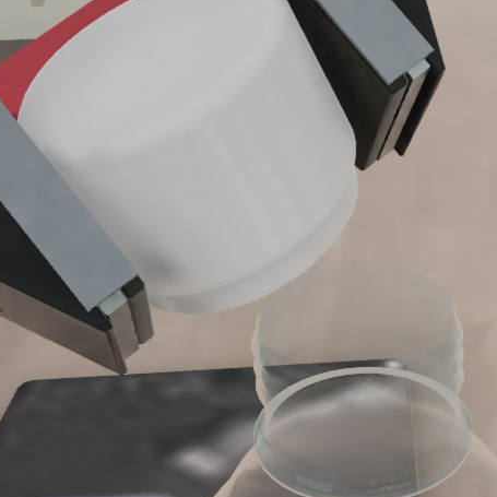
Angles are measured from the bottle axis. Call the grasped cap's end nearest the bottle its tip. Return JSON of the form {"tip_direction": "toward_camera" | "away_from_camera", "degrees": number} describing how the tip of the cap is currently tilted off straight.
{"tip_direction": "away_from_camera", "degrees": 11}

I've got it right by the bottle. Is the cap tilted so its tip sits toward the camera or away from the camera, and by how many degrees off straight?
Tip away from the camera, 11°

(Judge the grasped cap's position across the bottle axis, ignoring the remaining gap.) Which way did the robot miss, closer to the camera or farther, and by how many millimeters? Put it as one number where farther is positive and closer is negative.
-5 mm

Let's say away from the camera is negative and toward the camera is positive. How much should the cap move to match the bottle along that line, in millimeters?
-5 mm

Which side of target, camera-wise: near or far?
Near.

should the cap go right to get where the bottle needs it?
yes

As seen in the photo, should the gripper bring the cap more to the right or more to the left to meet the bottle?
It should bring it more to the right.

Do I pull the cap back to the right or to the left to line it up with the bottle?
right

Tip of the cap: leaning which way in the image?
Right

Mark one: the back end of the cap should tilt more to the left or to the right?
right

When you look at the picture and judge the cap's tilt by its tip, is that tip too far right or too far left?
The tip is too far right.
